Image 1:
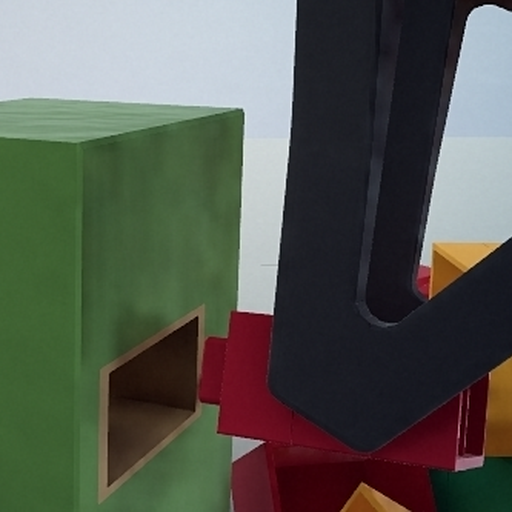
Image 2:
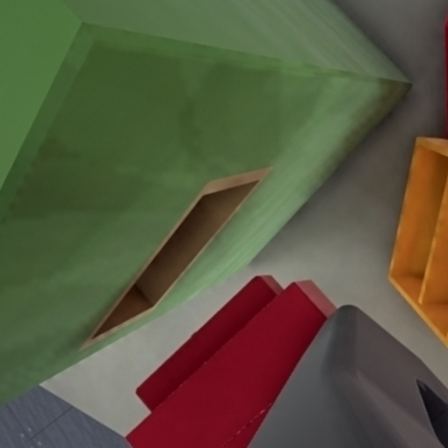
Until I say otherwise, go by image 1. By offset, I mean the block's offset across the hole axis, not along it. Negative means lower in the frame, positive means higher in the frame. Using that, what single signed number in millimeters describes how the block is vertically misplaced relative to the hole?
+4.8 mm
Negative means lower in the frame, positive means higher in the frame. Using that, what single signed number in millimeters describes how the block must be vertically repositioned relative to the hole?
-4.8 mm
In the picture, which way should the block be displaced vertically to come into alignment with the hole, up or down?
Down
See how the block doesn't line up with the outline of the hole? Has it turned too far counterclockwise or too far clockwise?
clockwise
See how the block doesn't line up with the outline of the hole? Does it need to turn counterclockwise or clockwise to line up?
counterclockwise
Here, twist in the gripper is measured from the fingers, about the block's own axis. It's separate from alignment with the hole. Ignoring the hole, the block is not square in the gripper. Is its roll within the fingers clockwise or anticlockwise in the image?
Clockwise
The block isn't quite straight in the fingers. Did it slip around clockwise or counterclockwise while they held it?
It slipped around clockwise, 11 degrees.
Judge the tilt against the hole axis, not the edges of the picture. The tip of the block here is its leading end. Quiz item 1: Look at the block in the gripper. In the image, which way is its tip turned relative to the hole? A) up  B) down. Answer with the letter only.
B
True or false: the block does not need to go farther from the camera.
False
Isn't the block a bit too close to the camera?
Yes
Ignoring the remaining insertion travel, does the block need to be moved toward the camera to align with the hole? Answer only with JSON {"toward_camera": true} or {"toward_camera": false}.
{"toward_camera": false}
